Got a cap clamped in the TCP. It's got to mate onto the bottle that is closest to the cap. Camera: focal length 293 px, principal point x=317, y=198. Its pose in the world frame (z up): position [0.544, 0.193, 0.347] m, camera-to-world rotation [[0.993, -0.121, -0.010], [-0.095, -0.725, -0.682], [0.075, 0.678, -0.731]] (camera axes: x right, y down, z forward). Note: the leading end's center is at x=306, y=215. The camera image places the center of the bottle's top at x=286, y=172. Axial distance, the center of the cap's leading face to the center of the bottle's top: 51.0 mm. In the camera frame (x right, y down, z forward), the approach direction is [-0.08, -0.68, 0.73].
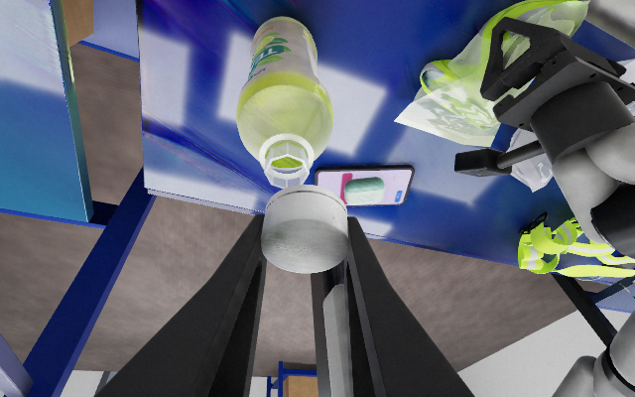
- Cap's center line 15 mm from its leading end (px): x=304, y=247
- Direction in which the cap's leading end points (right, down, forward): [0.00, -0.68, 0.73]
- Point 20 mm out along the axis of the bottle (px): x=286, y=197
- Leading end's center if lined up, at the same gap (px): x=286, y=247
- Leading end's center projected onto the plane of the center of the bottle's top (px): x=301, y=142
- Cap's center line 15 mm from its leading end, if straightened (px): x=308, y=247
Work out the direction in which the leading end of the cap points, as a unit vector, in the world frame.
[0.08, 0.00, -1.00]
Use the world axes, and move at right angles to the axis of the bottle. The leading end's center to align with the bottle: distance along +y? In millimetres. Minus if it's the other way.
-18
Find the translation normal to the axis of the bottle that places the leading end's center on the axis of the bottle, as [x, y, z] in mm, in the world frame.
[-10.5, -17.6, 0.0]
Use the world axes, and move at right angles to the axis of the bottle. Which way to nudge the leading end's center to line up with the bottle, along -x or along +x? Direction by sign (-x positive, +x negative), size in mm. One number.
+10
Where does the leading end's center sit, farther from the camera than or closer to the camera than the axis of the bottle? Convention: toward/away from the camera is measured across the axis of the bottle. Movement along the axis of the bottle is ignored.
Closer
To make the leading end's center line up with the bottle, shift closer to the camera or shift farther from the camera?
Farther
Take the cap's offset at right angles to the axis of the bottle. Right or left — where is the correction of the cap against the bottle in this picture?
Left
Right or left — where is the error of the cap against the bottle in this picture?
Right
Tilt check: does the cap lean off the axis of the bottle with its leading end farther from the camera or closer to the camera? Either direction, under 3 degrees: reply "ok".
ok
